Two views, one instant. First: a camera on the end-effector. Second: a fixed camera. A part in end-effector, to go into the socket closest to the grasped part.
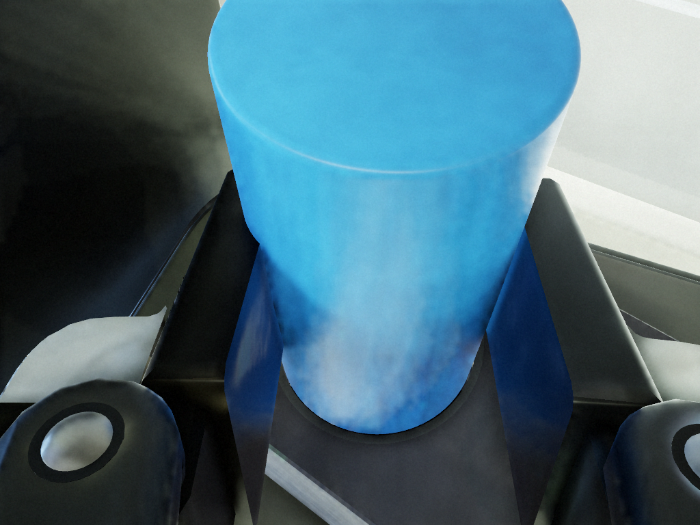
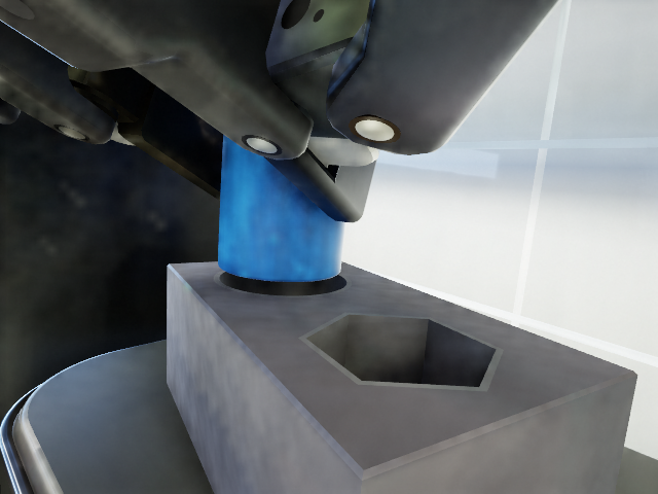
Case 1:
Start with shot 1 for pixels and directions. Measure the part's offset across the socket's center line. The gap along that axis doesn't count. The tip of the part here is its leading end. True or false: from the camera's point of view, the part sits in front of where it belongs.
True

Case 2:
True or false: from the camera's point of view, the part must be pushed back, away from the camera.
True
